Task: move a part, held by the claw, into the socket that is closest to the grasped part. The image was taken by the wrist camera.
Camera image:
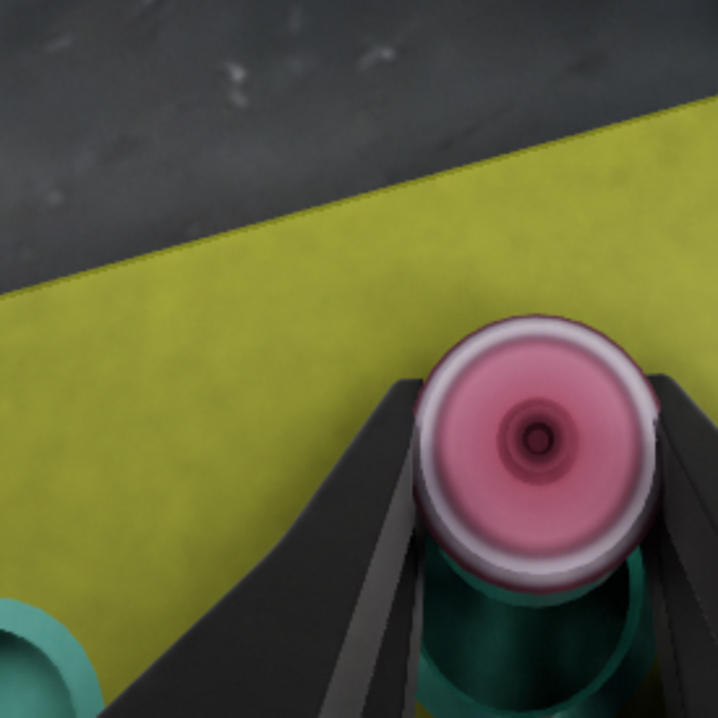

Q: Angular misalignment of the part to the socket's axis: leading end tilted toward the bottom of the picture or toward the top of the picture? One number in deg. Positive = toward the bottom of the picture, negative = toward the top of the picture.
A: 1

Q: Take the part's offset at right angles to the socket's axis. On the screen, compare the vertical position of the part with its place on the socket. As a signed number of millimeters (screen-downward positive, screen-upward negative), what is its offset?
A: -9.4 mm

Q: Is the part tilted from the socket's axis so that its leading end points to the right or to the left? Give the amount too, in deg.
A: 1° right

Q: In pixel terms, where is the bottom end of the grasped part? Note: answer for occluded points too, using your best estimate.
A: [534, 477]

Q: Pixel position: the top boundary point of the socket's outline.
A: [523, 443]

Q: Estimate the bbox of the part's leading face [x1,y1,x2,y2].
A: [421, 363, 646, 606]

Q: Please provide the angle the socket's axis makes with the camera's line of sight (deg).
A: 4

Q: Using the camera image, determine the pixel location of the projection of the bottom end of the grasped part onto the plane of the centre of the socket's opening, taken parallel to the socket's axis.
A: [533, 480]
